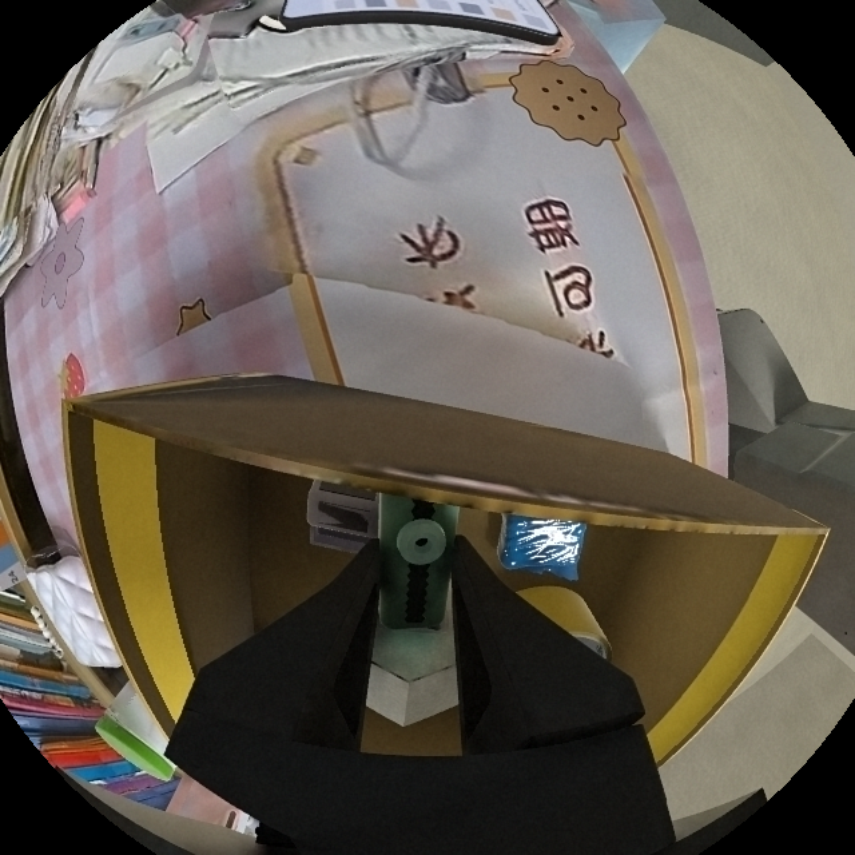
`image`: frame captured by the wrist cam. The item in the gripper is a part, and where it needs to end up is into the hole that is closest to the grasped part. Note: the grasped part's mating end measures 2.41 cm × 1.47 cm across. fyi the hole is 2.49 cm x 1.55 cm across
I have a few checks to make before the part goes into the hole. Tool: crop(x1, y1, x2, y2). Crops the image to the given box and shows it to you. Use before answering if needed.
crop(280, 450, 500, 670)
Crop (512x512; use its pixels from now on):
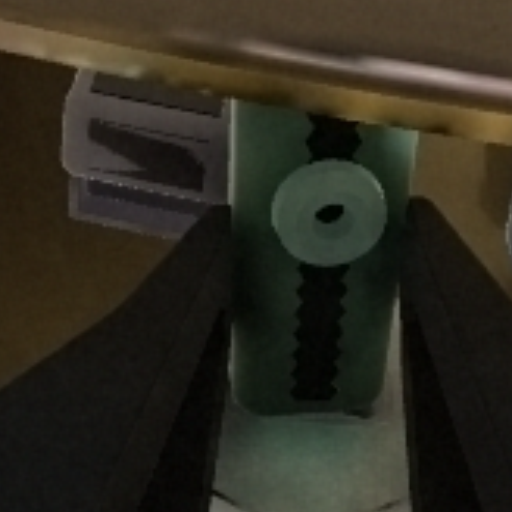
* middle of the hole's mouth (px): [307, 386]
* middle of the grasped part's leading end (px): [303, 395]
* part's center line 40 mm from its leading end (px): [319, 185]
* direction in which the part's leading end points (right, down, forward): [-0.08, 0.98, 0.18]
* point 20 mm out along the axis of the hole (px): [317, 292]
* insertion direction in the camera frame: [-0.10, 0.98, 0.19]
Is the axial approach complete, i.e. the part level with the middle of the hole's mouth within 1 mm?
yes
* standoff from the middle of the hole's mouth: 0.3 mm
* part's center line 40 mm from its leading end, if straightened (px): [325, 187]
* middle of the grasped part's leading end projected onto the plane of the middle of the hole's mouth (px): [303, 397]
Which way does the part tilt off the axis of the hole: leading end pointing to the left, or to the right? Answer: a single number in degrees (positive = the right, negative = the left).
+1
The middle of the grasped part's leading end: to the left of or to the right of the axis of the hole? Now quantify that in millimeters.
left, 0.4 mm
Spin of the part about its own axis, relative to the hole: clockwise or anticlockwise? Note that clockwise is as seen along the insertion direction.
anticlockwise
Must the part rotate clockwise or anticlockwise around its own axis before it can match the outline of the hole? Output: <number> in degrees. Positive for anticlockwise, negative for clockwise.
-11
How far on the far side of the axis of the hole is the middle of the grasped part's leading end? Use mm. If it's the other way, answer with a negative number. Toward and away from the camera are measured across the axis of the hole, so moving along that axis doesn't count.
-2.8
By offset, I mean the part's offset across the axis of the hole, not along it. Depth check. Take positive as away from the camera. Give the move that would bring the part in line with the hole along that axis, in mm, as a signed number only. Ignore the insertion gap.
+2.8
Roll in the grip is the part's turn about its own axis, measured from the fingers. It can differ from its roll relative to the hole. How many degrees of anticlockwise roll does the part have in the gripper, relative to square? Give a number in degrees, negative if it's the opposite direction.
+11
